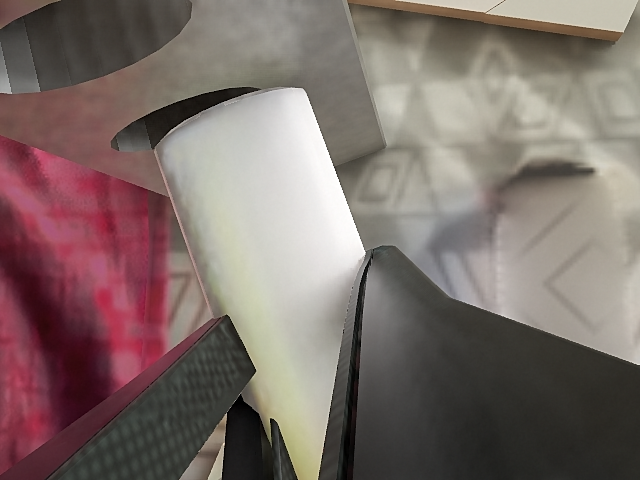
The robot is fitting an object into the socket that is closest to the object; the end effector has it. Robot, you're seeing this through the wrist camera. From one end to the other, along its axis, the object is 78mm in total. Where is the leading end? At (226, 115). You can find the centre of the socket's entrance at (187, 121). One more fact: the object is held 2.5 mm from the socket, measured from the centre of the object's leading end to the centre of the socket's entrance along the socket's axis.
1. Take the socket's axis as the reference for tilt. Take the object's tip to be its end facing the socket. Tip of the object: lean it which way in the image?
Right
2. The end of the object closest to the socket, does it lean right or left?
It leans left.
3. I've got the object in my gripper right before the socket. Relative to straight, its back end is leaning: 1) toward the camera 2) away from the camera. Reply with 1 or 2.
2
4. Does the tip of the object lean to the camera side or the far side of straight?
It leans to the camera side, by 4.6°.
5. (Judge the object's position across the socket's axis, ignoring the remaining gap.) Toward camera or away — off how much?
4.2 mm toward the camera.
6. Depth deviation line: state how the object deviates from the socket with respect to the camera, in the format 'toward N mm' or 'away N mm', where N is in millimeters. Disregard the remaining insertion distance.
toward 4.2 mm
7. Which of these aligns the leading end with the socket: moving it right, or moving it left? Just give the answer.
Left
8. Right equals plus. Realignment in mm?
-6.0 mm
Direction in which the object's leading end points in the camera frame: [-0.34, -0.94, 0.07]
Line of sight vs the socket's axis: 65.1°
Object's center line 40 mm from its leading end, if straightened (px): (301, 372)
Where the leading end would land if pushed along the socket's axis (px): (222, 100)
